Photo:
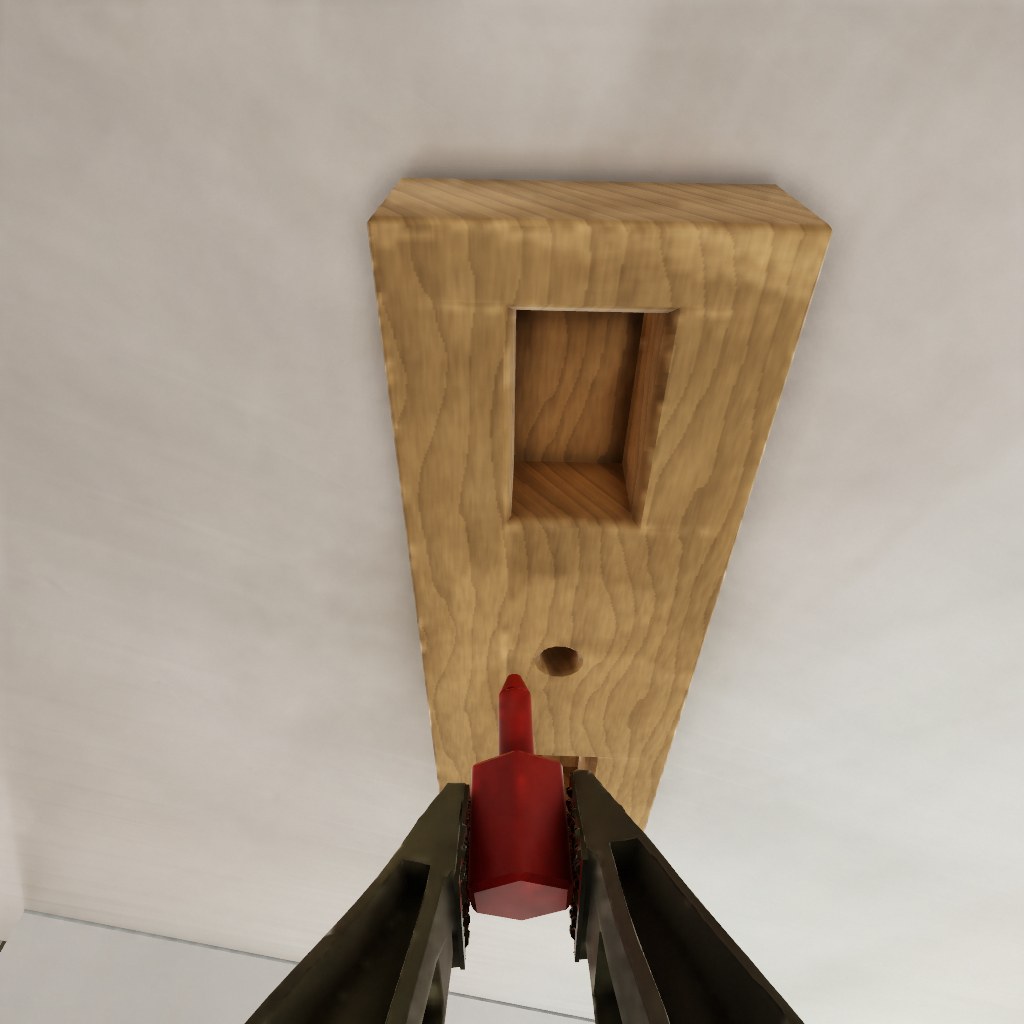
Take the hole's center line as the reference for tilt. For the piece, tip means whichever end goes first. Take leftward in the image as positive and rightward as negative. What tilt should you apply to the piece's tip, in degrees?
-3.2°
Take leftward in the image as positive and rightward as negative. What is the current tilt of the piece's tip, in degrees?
3.2°
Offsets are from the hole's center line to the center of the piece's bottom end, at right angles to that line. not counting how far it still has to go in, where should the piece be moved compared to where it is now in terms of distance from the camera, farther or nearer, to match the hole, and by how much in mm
farther, 3.7 mm
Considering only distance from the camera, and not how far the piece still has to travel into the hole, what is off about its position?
It is too close to the camera
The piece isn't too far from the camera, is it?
No, it isn't.
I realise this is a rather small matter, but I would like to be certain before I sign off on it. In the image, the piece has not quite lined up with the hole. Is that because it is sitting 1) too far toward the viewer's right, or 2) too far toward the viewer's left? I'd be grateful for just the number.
2
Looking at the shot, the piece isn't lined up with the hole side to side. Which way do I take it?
Right
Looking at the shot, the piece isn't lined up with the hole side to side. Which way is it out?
Left
